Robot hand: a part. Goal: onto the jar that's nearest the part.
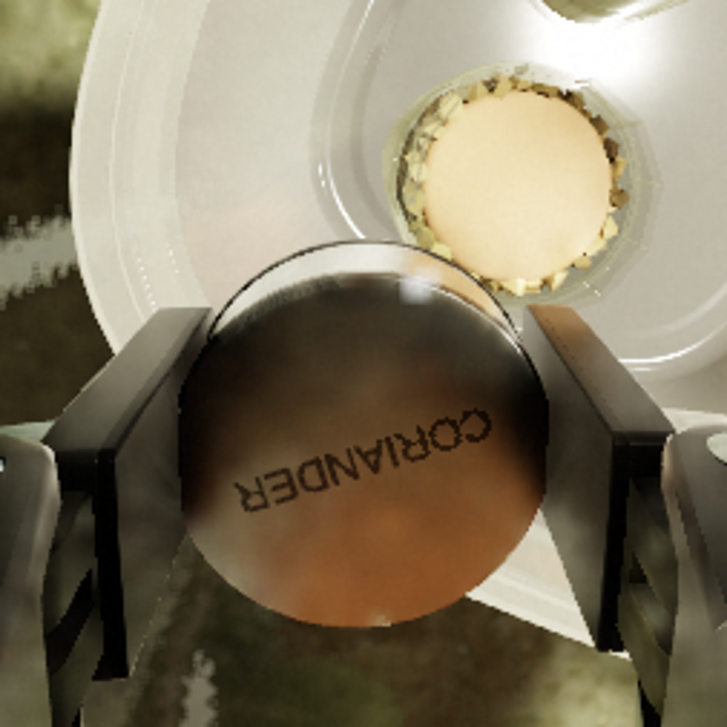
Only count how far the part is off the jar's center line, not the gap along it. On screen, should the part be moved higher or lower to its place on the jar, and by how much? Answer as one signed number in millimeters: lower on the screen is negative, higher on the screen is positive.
+26.6 mm
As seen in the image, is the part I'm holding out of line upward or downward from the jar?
downward
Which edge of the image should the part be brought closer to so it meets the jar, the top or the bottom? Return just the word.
top
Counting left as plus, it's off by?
25.0 mm
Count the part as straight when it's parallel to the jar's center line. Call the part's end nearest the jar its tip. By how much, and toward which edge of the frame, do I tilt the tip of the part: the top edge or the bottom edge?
3.0° toward the bottom edge
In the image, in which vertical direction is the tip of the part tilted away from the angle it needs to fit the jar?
Up
